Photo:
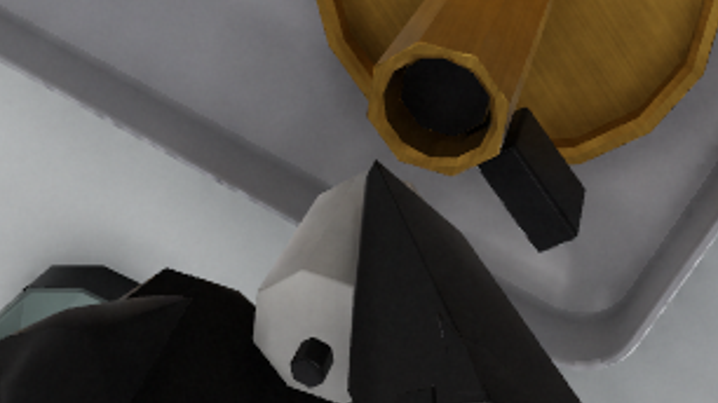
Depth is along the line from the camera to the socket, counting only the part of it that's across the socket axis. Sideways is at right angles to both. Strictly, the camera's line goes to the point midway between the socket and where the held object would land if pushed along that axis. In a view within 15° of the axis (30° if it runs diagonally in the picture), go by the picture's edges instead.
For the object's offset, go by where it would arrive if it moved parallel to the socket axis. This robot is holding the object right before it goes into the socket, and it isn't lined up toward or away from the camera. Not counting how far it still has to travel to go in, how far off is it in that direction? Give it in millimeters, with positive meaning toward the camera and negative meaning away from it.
+2.1 mm
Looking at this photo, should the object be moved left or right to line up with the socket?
It should be moved left.
